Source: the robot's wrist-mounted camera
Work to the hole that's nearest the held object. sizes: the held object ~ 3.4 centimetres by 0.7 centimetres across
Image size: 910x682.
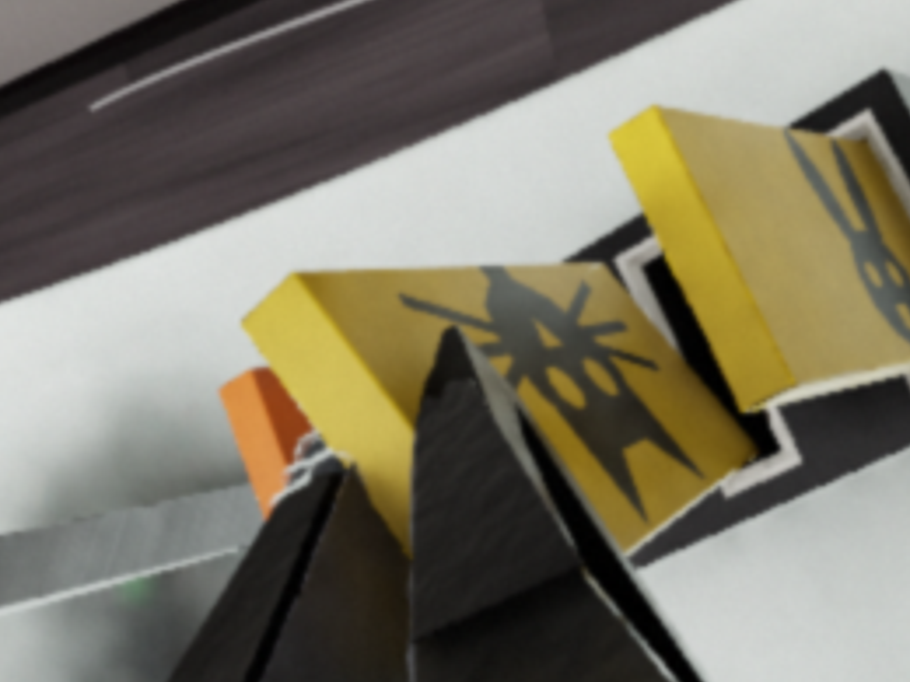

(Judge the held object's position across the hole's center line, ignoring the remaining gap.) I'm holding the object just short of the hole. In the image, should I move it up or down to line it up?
up

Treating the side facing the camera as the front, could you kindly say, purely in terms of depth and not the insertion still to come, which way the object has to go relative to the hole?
Toward the back

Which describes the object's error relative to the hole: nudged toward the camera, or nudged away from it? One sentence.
It's nudged toward the camera.

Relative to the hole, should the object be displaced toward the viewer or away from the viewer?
Away from the viewer

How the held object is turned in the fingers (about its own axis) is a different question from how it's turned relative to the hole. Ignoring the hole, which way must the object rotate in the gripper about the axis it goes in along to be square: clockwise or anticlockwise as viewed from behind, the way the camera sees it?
clockwise

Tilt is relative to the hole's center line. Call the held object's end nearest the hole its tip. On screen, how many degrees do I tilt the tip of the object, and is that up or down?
2°, down

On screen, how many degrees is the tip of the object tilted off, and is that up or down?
2°, up

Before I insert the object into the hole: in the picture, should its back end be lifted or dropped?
Lifted

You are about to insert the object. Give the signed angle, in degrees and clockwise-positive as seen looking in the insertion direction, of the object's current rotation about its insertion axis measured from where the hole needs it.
-13°

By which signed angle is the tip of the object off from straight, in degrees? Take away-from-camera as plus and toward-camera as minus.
+13°

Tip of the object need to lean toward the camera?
Yes

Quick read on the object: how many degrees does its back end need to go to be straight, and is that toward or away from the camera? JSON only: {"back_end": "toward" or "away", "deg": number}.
{"back_end": "away", "deg": 13}
